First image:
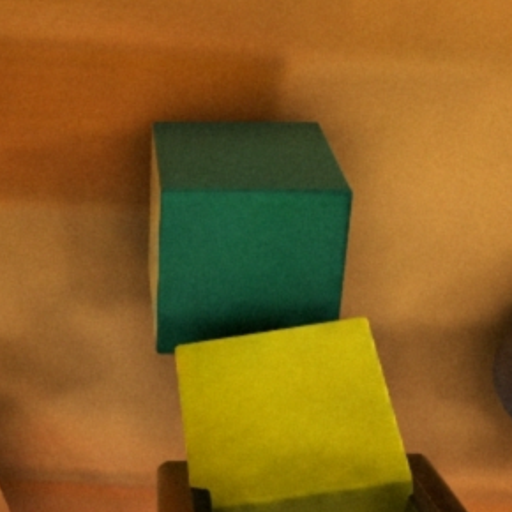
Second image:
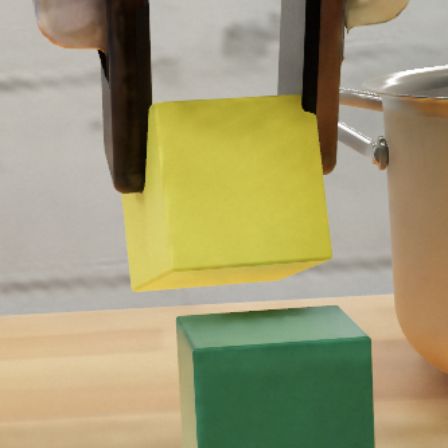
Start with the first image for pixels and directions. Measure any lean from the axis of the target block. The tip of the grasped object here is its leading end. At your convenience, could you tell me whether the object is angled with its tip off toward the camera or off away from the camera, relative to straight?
Toward

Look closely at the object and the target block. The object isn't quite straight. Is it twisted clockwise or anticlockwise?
anticlockwise

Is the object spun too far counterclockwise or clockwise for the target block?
Counterclockwise

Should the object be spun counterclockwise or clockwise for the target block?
Clockwise

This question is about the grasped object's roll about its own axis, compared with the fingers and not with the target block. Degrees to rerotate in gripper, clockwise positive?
+10°

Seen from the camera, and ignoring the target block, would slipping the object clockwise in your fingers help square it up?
Yes

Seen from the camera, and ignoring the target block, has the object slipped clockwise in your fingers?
No

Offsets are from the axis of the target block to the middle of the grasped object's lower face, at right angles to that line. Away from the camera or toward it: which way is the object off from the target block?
away
